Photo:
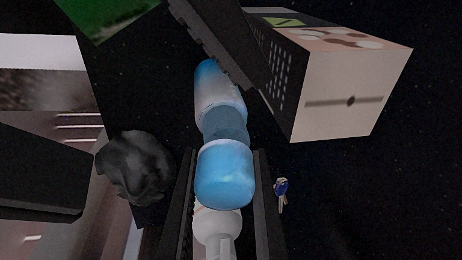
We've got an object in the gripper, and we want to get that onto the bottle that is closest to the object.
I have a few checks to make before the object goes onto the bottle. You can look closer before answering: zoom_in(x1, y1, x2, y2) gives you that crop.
zoom_in(140, 100, 280, 240)
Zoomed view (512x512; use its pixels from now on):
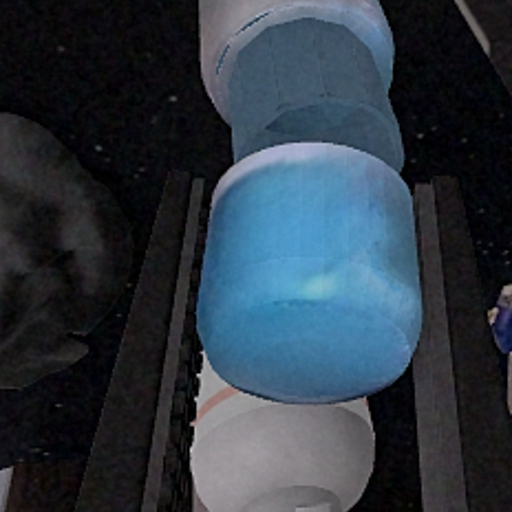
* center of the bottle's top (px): (321, 165)
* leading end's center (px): (312, 213)
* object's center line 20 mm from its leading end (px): (310, 303)
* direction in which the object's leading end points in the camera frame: [0.00, -0.67, 0.74]
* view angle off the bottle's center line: 41.1°
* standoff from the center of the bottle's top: 5 mm
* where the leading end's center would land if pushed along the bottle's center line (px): (309, 196)

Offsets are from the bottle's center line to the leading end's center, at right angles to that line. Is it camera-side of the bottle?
No.

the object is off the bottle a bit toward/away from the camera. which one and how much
away, 7 mm

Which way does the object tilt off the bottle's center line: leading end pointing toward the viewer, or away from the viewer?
toward

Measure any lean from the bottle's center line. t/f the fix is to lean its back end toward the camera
true

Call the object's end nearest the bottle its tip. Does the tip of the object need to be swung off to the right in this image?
No.

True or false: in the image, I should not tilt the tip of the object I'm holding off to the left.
False
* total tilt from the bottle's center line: 10.5°
